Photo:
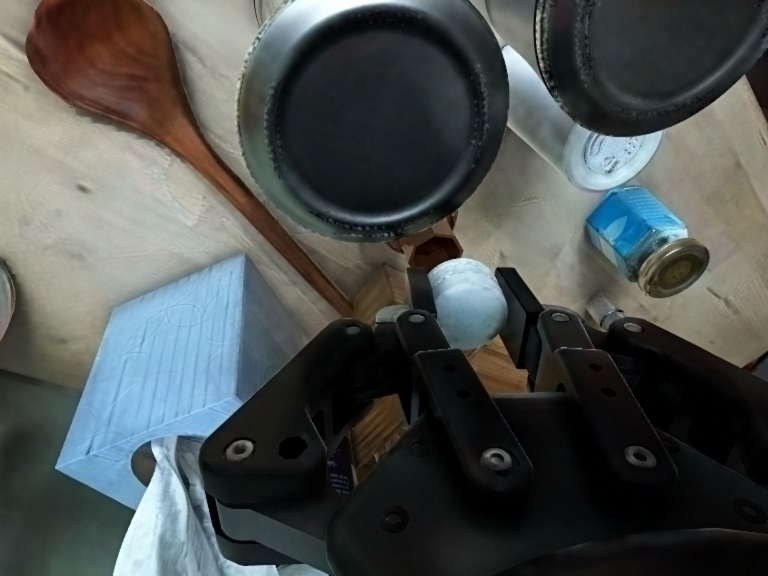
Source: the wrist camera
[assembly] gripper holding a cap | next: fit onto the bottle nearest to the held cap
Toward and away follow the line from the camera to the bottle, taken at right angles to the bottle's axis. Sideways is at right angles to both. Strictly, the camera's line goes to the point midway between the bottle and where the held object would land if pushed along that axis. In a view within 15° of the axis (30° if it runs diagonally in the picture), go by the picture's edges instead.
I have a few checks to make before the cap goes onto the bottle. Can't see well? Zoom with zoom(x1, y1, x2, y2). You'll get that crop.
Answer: zoom(370, 190, 530, 350)
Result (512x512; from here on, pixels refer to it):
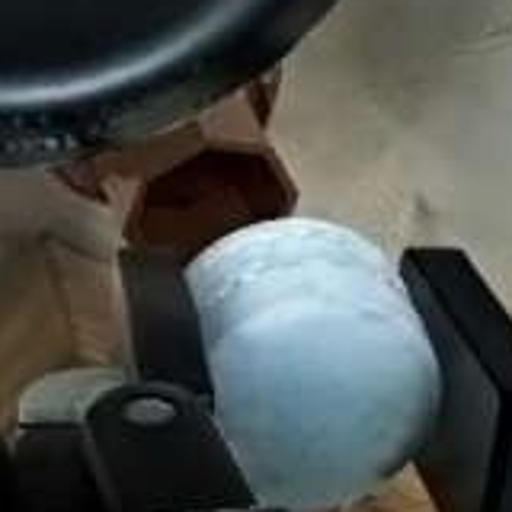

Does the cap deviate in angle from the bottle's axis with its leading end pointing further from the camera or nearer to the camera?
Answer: Further

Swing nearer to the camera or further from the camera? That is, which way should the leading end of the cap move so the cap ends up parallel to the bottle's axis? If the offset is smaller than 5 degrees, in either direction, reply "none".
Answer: Nearer

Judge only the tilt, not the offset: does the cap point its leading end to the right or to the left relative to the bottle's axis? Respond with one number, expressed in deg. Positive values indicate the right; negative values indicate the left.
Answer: 3

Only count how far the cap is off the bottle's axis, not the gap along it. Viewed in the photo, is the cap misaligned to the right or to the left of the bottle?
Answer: Right

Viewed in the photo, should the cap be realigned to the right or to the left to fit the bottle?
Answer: Left

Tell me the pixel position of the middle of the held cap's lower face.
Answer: (283,326)

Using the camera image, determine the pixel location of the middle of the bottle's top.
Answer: (210,214)

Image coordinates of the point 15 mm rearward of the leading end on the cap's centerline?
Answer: (307,392)

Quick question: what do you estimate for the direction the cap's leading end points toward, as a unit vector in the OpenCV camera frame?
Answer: [-0.04, -0.48, 0.88]

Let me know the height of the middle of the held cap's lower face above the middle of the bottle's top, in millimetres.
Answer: 24.6

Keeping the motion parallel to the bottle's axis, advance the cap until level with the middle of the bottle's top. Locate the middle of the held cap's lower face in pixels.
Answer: (224,209)

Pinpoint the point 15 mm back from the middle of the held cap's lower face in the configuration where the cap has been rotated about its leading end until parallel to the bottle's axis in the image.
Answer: (325,411)
